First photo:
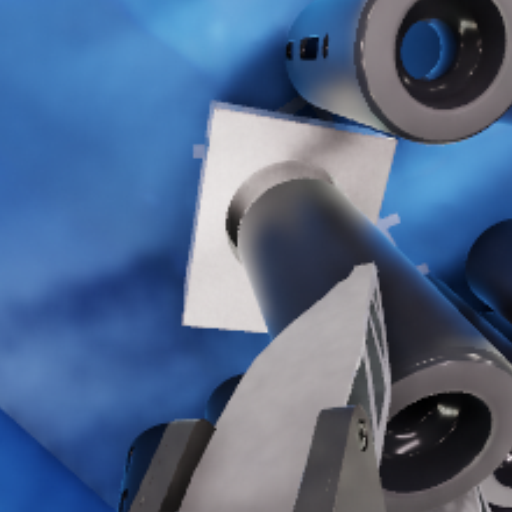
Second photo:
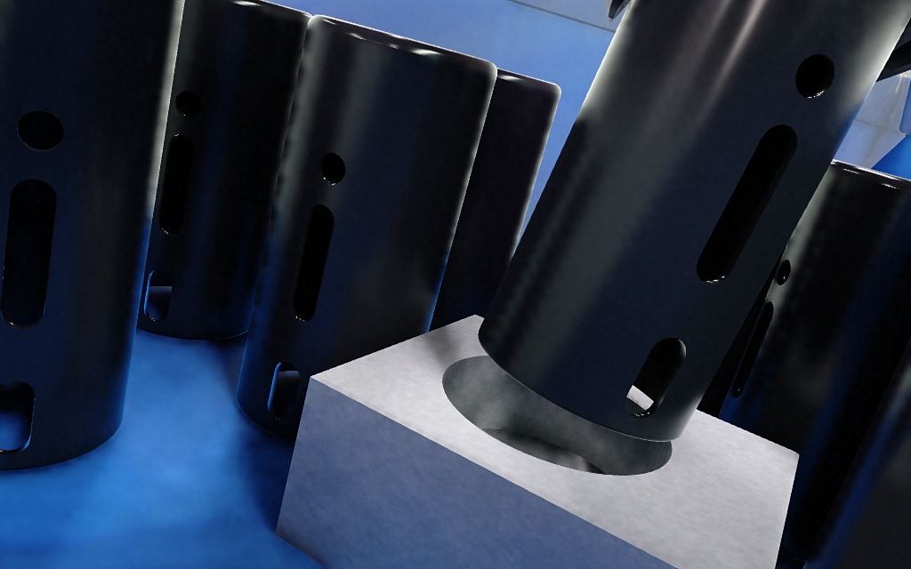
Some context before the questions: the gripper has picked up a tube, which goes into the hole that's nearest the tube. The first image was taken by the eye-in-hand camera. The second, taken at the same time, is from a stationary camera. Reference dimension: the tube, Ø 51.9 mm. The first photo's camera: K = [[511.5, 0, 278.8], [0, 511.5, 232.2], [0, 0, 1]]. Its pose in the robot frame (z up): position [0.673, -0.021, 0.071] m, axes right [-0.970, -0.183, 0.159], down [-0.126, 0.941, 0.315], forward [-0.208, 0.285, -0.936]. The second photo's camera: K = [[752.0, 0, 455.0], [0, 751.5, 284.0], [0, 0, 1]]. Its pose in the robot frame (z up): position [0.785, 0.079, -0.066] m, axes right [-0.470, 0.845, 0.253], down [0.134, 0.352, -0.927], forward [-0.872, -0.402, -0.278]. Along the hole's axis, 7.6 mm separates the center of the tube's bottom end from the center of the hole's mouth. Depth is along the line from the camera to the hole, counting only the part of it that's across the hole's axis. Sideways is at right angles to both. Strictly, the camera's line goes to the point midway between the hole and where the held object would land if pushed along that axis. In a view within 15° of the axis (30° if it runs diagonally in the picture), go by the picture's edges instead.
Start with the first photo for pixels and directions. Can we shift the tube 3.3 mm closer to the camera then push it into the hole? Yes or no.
No. Swing the tube's back end 9 deg closer to the camera, pivoting on its leading end. Then make that move, and slide it straight in.
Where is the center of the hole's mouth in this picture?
(289, 224)
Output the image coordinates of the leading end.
(297, 235)
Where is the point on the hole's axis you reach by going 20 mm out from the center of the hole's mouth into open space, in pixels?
(298, 239)
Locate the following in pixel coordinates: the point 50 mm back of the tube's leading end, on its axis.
(339, 300)
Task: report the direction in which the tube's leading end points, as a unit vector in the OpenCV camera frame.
[-0.24, -0.43, 0.87]
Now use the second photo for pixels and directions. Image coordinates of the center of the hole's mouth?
(556, 407)
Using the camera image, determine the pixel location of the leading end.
(577, 380)
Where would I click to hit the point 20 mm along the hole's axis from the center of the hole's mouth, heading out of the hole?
(581, 330)
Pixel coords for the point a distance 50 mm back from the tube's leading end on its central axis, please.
(675, 184)
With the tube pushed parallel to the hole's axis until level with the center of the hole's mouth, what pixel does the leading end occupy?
(568, 408)
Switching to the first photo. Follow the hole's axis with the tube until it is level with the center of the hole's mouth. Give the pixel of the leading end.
(294, 229)
